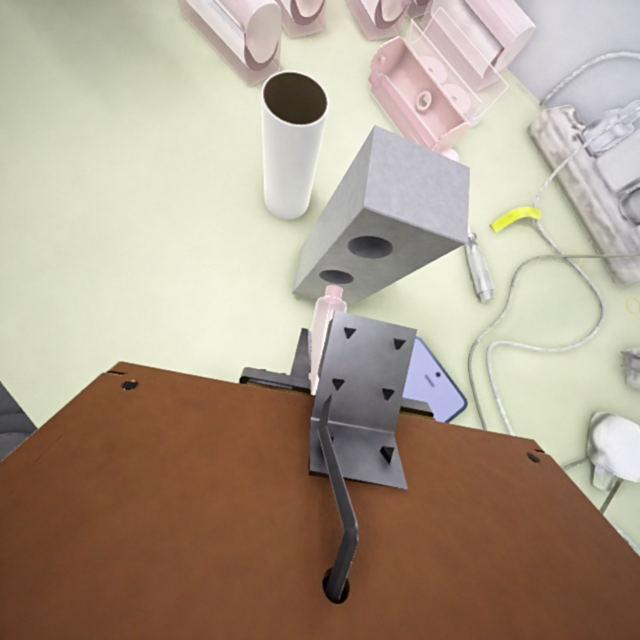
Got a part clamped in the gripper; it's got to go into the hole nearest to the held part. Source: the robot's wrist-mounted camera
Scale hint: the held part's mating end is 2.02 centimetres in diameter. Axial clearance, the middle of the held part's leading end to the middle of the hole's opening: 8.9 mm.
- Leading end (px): [334, 288]
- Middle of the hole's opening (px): [336, 277]
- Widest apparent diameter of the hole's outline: 35 px
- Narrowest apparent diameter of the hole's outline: 14 px
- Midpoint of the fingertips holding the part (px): [323, 344]
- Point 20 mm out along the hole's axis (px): [332, 305]
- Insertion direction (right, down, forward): [0.15, -0.96, 0.24]
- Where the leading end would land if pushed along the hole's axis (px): [336, 275]
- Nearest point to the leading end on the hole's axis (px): [334, 289]

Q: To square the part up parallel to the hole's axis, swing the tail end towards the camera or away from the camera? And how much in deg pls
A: Towards, 1°

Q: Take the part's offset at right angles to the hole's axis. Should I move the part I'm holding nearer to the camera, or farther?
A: I should move it farther.

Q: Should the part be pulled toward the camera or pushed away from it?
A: pushed
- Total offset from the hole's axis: 3 mm
